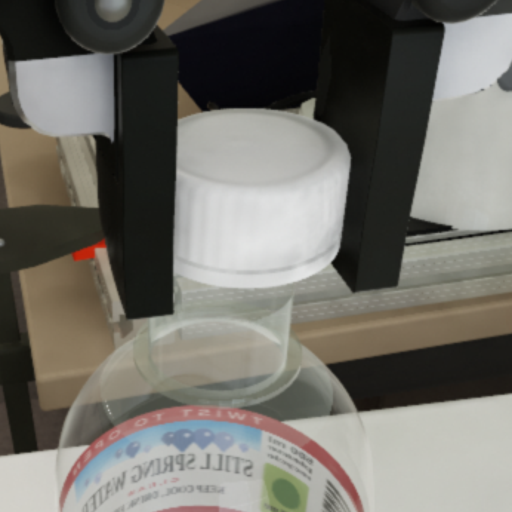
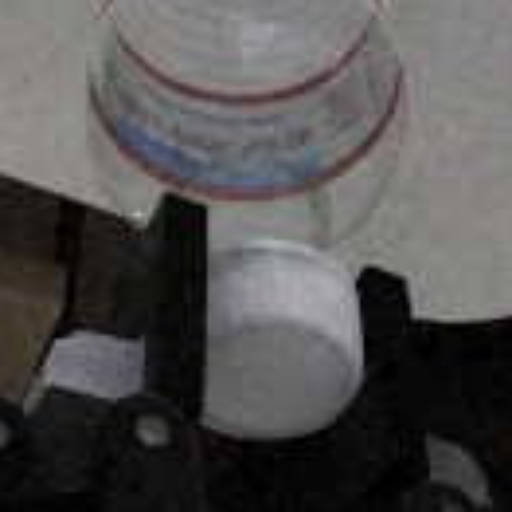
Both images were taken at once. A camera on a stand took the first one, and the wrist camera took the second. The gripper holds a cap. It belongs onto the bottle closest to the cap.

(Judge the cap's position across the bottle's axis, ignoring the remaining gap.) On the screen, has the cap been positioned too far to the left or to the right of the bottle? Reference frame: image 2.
It has been positioned too far to the right.
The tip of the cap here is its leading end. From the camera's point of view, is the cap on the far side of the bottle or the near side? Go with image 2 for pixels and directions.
The near side
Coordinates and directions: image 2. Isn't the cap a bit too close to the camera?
Yes
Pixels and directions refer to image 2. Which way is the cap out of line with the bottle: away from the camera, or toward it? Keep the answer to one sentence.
It is out of line toward the camera.
